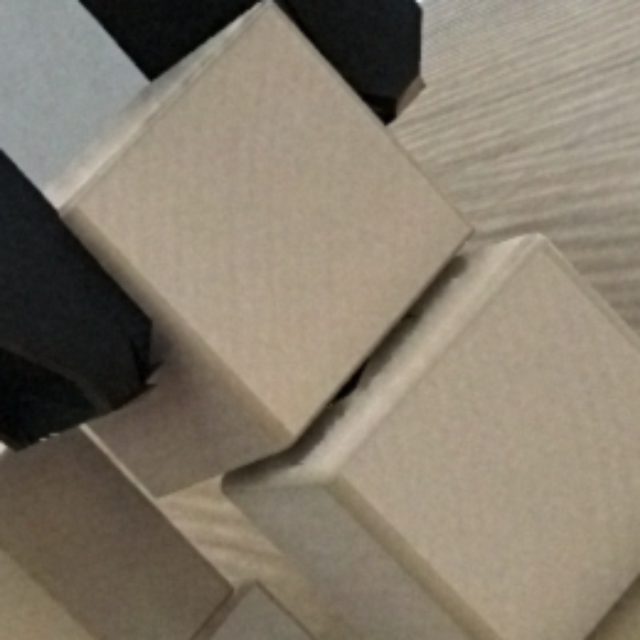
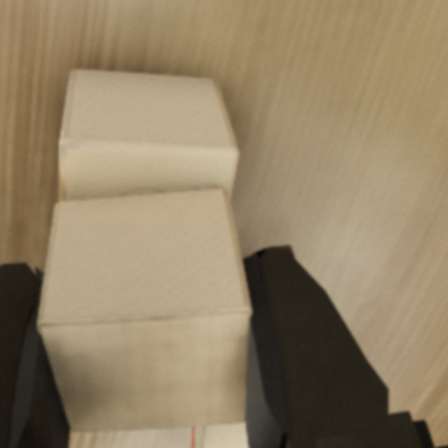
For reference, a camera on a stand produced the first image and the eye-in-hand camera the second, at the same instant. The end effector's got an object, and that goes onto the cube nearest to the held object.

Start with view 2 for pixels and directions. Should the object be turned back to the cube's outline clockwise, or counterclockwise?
clockwise
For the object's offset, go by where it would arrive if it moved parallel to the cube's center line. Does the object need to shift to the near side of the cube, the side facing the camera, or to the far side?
near
